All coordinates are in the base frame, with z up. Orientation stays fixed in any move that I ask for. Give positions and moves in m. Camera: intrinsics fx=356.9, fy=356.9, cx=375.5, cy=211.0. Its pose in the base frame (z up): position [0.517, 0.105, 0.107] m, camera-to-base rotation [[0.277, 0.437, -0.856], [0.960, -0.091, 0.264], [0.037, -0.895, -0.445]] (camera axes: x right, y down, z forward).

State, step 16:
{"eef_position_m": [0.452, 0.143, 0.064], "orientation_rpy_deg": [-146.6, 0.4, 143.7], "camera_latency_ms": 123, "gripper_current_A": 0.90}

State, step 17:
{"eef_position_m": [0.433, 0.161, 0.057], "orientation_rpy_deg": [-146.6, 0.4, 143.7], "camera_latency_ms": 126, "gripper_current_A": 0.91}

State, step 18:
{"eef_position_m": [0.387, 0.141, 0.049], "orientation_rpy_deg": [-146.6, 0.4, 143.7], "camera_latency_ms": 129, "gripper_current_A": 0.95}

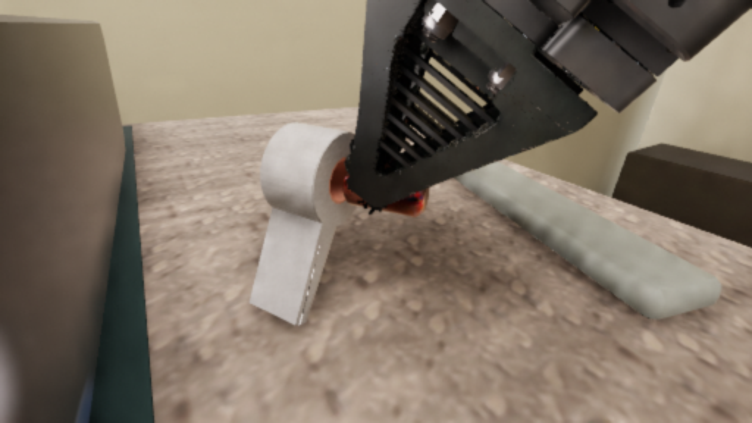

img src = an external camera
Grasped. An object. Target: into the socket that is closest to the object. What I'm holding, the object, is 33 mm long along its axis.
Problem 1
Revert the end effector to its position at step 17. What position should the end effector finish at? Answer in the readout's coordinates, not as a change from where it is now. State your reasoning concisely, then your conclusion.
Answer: Now at [0.387, 0.141, 0.049]
Move by [0.046, 0.020, 0.008]
x: 0.387 + 0.046 = 0.433
y: 0.141 + 0.020 = 0.161
z: 0.049 + 0.008 = 0.057
Answer: [0.433, 0.161, 0.057]
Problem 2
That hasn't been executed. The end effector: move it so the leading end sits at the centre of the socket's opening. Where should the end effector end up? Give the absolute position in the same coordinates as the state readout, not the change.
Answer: [0.388, 0.138, 0.051]
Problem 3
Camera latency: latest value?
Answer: 129 ms
